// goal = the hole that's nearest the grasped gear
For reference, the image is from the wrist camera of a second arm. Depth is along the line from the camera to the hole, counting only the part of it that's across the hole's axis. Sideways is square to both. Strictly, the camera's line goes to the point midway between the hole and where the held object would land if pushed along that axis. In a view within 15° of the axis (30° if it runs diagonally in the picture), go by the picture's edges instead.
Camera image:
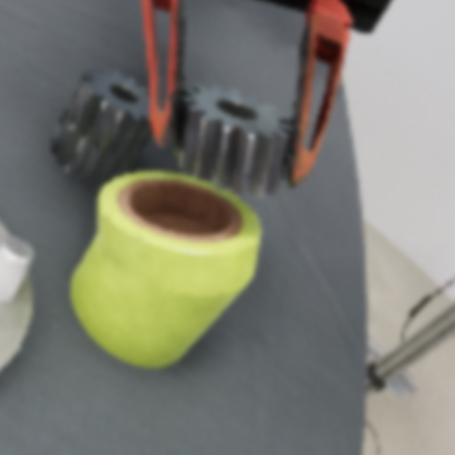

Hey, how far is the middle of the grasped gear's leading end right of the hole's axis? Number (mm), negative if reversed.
18
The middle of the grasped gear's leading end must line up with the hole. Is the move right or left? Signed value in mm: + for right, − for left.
-18
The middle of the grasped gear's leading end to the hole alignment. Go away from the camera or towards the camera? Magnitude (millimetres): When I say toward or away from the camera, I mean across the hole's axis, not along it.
Can't tell exactly from this view: probably between 2 mm towards and 10 mm away. I'd look again from closer, or from another side.
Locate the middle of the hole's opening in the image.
x=180, y=208
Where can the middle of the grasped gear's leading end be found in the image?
x=227, y=167
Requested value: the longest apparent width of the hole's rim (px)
106
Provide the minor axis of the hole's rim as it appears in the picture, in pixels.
47
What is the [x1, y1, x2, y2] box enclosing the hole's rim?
[128, 183, 231, 235]
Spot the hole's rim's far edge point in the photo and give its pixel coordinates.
x=183, y=185
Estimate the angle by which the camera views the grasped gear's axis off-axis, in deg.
63
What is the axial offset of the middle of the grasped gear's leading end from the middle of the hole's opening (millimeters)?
24
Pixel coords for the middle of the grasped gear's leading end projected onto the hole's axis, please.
x=183, y=154
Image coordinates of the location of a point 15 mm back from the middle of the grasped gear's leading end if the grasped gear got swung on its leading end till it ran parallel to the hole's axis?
x=230, y=132
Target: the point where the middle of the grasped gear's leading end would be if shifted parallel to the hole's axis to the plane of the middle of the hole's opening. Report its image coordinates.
x=222, y=221
